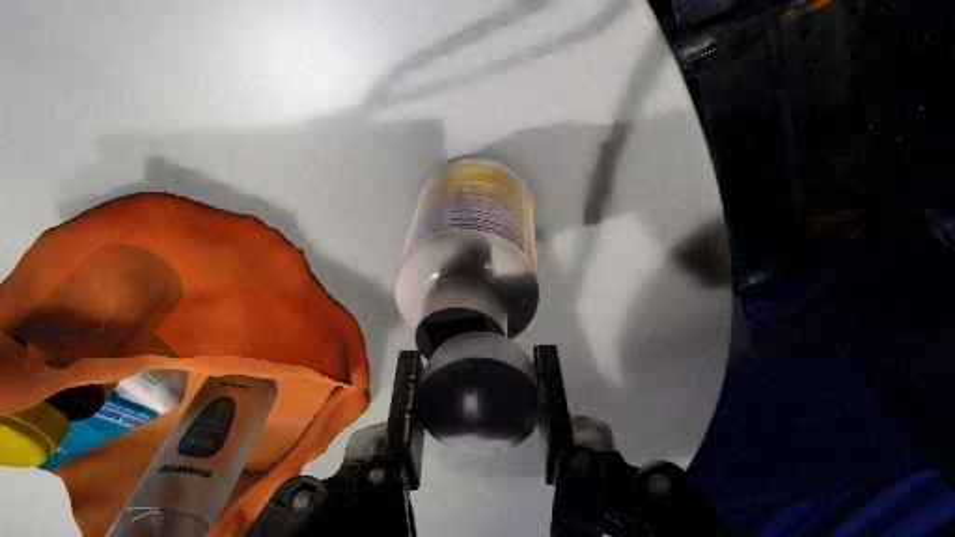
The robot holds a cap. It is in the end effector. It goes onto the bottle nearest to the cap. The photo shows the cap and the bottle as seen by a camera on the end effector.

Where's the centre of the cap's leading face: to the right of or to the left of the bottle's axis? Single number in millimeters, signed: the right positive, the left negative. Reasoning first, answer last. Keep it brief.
Leading end at [480, 375], bottle at [460, 341]
Gap along the axis ≈ 7.9 mm
Pushed straight on, it lands at [481, 358]
Its miss has a component of 22.6 px to the right
Scale that way ≈ 2.84 px/mm
Offset = 22.6 / 2.84 = 8.0 mm
Answer: +8.0
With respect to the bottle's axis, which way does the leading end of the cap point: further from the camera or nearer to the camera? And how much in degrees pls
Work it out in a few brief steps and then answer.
If it were straight, the cap would be seen about 50° from end-on
It's seen about 38° from end-on
Its tail end leans 50 - 38 = 12° nearer to the camera, so its leading end points further from the camera
Answer: further, 12°
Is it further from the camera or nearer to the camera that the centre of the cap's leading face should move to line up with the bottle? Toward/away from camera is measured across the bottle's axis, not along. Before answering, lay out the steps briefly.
Leading end at [480, 375], bottle at [460, 341]
Gap along the axis ≈ 7.9 mm
Pushed straight on, it lands at [481, 358]
Its miss has a component of 14.8 px further from the camera
Scale that way ≈ 1.97 px/mm
Offset = 14.8 / 1.97 = 7.5 mm
Answer: nearer
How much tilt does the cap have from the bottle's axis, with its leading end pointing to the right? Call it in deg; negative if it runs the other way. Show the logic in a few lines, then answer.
Leading end at [480, 375]
10 mm back along its center line: [479, 395]
If it were straight, that would be at [479, 399]
The difference has a component of 0.2 px to the right
At about 3.07 px/mm, that's 0.2 / 3.07 = 0.1 mm
Its tail end leans asin(0.1 / 10) = 1° that way, so its leading end points to the left
Answer: -1
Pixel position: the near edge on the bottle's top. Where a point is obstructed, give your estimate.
[462, 307]
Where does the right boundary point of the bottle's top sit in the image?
[506, 346]
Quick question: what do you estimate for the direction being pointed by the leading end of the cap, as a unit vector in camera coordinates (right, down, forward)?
[0.03, -0.43, 0.90]
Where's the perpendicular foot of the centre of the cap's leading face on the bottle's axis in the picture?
[458, 358]
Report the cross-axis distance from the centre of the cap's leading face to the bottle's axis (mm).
11.0 mm
